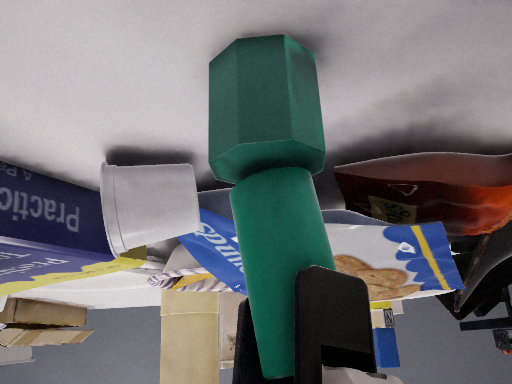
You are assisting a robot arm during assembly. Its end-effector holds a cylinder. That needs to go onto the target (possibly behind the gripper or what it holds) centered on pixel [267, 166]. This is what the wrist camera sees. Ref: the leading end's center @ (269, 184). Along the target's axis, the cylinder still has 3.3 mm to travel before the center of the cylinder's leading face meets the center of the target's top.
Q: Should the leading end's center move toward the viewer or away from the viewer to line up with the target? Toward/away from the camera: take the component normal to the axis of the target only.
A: toward
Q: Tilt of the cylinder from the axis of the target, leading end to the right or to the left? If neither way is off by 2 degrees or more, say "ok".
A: left
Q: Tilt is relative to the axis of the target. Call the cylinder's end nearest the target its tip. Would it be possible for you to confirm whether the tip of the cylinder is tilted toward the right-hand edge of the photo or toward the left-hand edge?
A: It is tilted toward the left-hand edge.
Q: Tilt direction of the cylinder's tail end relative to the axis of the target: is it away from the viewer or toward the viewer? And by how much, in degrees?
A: 0 degrees
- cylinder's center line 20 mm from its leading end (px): (284, 238)
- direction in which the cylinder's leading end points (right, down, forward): [-0.23, -0.91, 0.34]
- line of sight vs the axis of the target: 67 degrees
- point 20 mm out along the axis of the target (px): (271, 224)
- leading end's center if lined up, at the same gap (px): (268, 175)
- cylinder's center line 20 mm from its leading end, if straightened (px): (273, 239)
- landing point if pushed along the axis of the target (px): (269, 175)
